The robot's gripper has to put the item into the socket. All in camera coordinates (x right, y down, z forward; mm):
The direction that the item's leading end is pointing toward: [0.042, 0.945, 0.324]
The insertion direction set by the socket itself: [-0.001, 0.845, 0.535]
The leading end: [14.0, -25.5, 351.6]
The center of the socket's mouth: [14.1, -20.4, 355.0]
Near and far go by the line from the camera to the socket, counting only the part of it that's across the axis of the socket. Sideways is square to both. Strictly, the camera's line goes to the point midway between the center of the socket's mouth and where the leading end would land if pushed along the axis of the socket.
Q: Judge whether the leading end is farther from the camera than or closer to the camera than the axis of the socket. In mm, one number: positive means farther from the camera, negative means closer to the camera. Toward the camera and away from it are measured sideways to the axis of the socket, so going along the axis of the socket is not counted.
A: -0.1
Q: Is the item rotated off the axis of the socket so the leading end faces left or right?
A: right
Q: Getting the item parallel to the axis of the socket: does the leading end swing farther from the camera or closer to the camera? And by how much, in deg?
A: farther, 13 degrees
